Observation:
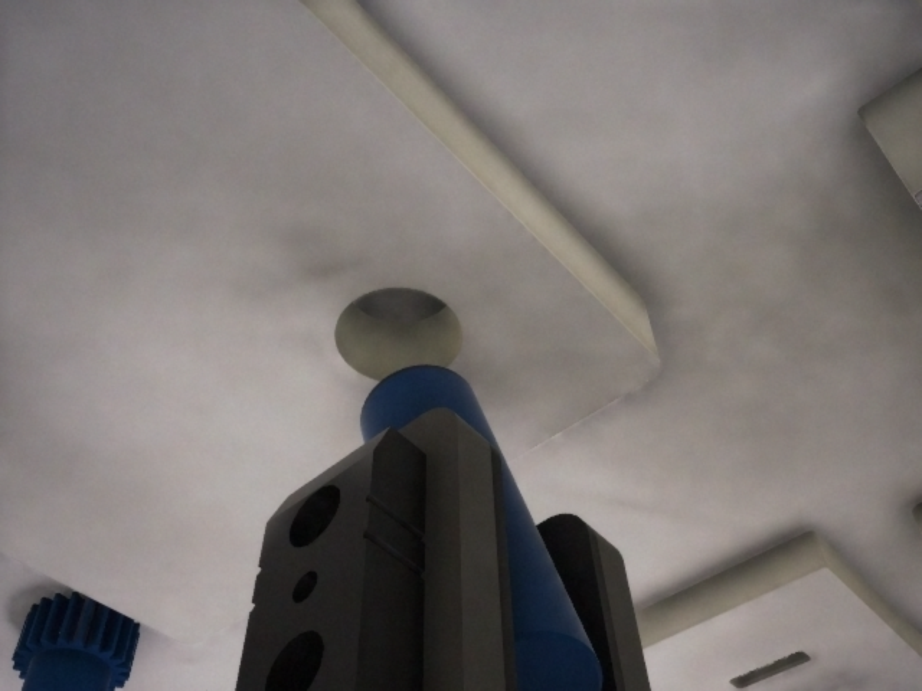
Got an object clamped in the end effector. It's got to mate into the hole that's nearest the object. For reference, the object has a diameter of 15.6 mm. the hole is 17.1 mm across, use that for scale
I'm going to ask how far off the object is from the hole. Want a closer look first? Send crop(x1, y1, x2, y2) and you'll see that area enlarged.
crop(240, 220, 540, 520)
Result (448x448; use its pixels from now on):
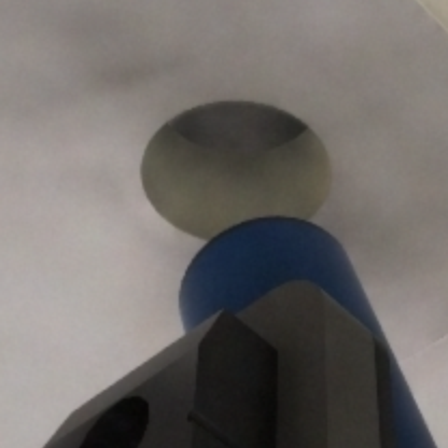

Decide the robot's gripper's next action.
Tilt the object's tail end 11 degrees left and 14 degrees farther from the camera, pivoting on its leading end. Shift the object 2.9 mm left and 3.7 mm closer to the camera. Then slide it straight in.

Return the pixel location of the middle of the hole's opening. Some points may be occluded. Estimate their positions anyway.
[236, 176]

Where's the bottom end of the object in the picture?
[266, 291]

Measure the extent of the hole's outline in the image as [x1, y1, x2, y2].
[142, 102, 330, 244]

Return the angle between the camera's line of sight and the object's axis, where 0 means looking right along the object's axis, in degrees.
33

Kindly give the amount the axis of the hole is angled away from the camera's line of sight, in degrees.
41

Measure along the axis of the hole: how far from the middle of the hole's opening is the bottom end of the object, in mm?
11.1 mm

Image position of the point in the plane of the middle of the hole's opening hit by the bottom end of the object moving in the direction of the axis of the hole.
[267, 206]

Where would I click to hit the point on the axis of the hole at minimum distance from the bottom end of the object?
[233, 261]
